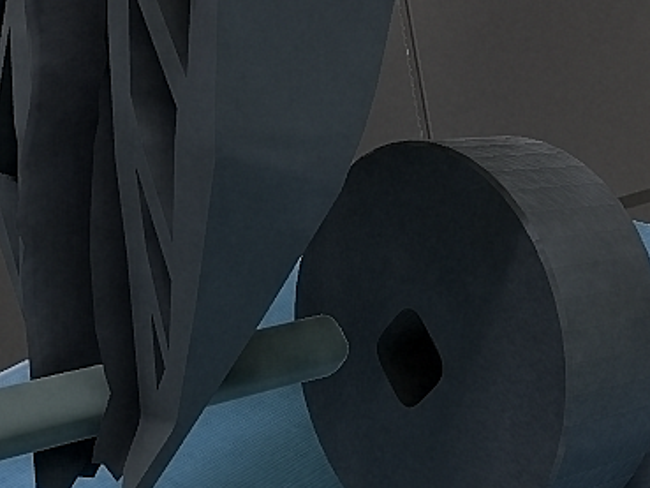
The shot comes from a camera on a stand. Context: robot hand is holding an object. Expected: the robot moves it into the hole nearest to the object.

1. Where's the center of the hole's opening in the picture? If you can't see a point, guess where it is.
(408, 358)
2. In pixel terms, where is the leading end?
(334, 343)
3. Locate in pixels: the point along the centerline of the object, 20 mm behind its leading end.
(201, 375)
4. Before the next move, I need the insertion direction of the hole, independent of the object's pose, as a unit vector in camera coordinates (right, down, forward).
[0.82, -0.20, 0.54]
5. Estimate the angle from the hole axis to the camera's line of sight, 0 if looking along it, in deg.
51
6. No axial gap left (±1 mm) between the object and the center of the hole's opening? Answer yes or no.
no
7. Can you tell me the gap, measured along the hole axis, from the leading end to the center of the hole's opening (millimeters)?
14
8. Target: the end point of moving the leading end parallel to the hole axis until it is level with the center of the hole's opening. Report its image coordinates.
(414, 329)
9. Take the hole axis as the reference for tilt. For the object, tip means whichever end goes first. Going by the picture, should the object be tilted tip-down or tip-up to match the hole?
tip-down
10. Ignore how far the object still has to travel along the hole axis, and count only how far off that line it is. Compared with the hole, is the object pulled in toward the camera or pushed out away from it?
Pulled in
